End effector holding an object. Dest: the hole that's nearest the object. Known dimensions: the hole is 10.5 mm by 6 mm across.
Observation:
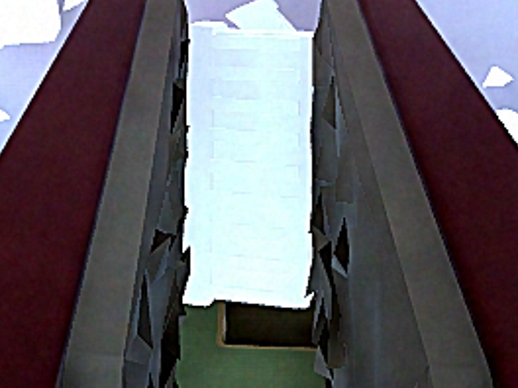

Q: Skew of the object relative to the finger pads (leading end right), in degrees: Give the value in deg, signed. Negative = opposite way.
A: 0
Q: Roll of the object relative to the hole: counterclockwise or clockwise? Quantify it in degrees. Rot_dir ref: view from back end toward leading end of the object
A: clockwise, 11°
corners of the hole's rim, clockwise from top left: (224, 297), (343, 300), (350, 349), (222, 344)
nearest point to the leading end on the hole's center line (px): (284, 234)
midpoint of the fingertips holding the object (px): (247, 121)
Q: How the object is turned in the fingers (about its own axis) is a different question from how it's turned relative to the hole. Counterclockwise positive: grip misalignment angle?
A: -12°
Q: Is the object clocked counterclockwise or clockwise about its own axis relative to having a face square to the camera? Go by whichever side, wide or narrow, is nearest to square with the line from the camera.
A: clockwise
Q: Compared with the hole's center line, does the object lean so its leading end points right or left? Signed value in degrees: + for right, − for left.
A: -1
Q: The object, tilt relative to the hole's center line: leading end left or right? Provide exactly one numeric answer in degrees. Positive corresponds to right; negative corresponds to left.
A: -1
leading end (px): (248, 300)
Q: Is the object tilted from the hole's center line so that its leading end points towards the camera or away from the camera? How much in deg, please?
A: towards, 19°
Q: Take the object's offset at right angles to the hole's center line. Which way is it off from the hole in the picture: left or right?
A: Left
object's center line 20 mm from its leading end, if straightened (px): (245, 52)
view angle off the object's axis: 71°
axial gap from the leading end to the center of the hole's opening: 8.6 mm
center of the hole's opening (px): (284, 322)
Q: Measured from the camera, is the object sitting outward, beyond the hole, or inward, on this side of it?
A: Inward
